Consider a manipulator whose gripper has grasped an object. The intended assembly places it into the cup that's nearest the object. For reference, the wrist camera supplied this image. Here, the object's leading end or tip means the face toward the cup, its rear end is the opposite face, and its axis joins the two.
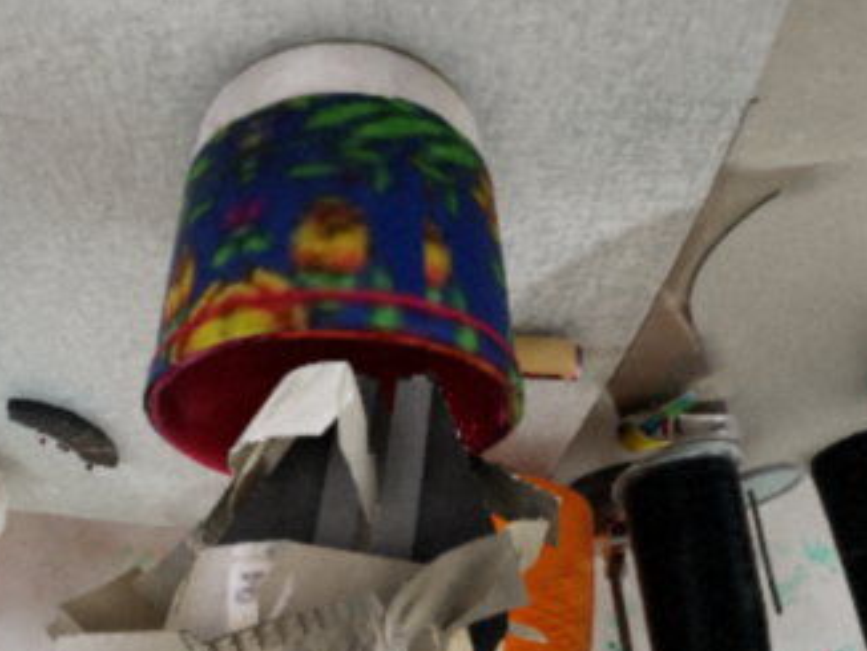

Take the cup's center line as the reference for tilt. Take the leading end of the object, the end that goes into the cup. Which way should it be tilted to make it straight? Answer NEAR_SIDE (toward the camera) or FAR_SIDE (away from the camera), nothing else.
NEAR_SIDE
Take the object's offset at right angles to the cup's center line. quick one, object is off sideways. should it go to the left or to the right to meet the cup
to the left
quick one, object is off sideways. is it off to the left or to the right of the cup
to the right
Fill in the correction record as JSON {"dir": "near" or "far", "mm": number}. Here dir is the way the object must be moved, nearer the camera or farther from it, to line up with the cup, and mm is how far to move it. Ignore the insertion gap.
{"dir": "far", "mm": 13.4}
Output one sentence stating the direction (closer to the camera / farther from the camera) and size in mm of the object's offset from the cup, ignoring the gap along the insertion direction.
The object is 13.4 mm closer to the camera.
